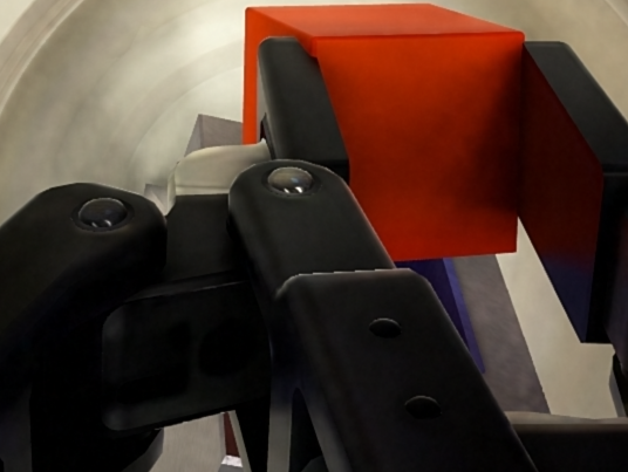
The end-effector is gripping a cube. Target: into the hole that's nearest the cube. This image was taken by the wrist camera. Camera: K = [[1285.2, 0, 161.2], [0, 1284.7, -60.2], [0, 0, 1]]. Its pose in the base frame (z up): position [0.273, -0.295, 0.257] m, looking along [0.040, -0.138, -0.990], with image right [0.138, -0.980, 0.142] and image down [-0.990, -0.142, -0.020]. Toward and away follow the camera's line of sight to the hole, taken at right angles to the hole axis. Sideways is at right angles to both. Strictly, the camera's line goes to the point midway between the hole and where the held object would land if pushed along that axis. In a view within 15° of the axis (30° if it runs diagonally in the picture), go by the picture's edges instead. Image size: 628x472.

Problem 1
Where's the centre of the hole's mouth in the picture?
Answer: (356, 268)

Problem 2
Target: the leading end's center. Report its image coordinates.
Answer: (370, 228)

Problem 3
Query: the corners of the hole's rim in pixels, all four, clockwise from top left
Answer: (251, 182), (431, 218), (474, 364), (268, 326)

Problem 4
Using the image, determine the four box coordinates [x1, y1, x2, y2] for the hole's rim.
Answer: [251, 182, 474, 364]

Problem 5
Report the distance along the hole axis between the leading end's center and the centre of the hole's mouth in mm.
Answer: 13.2 mm

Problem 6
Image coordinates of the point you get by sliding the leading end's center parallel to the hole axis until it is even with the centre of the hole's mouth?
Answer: (340, 297)

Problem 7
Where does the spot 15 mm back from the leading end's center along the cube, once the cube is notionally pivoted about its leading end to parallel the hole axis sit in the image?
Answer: (408, 144)

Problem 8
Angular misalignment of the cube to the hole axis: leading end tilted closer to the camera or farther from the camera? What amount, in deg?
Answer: 18° closer

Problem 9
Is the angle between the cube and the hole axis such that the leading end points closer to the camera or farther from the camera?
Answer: Closer

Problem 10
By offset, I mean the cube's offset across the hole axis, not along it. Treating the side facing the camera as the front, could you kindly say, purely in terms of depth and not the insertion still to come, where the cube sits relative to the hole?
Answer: In front of it

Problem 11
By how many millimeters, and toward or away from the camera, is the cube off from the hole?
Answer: 7.7 mm toward the camera.

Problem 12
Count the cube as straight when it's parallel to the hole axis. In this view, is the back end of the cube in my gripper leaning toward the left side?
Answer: Yes

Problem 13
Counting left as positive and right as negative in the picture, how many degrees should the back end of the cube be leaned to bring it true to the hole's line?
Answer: -22°

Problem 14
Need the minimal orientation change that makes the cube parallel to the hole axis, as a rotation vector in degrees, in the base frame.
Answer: [5, -26, -12]

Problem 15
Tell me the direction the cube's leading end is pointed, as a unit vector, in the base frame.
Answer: [-0.99, -0.15, -0.08]

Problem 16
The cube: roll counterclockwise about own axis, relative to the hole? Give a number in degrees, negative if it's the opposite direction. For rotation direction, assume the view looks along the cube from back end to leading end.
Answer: 9

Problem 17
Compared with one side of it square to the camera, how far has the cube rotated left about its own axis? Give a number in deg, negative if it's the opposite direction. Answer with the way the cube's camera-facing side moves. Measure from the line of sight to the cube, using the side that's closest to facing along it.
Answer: -23
